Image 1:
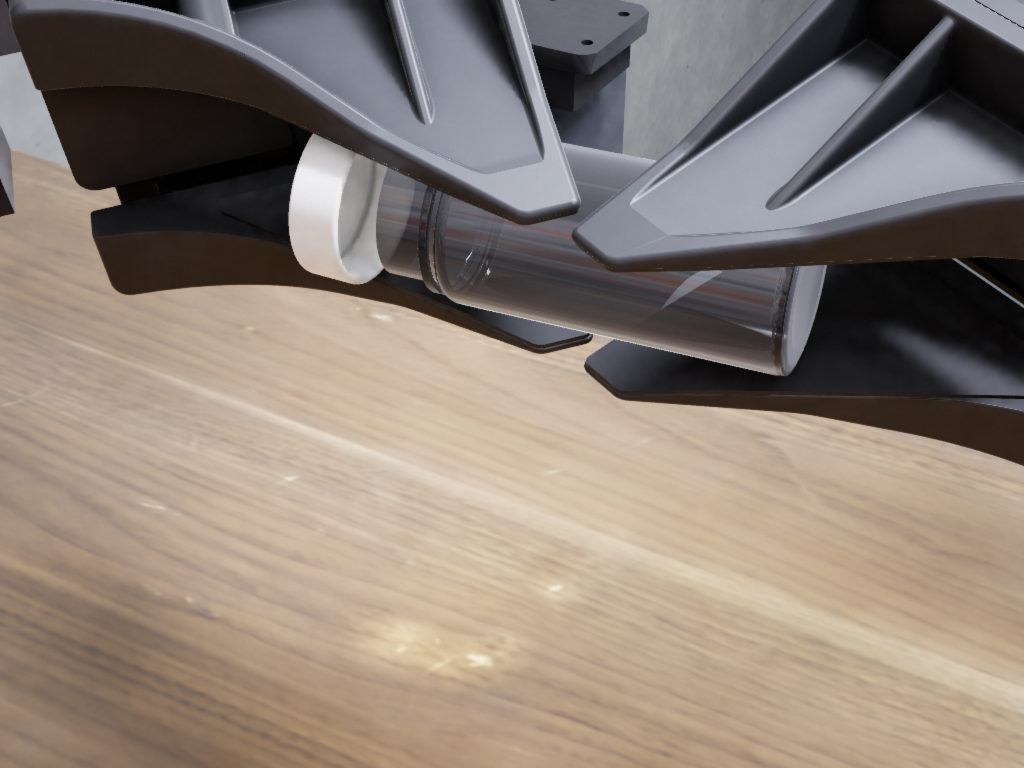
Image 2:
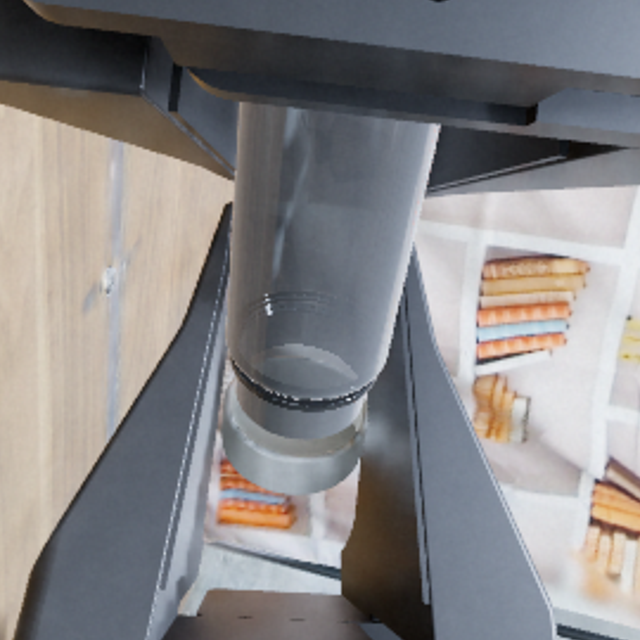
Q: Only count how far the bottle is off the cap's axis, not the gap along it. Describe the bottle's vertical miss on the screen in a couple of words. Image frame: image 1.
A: Too far up
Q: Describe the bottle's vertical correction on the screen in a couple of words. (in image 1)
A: Move it down
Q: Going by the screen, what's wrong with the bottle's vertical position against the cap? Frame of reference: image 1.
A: It's high
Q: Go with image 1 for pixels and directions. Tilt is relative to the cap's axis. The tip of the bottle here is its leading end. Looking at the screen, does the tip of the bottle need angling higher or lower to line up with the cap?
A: Higher
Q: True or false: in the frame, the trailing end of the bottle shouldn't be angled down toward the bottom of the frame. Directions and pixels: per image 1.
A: False
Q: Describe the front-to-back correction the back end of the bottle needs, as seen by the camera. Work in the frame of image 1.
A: Leaning toward the camera
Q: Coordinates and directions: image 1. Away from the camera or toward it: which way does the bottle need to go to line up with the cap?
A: toward
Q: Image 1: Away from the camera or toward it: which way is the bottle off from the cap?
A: away
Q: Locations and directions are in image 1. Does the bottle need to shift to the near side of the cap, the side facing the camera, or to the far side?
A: near
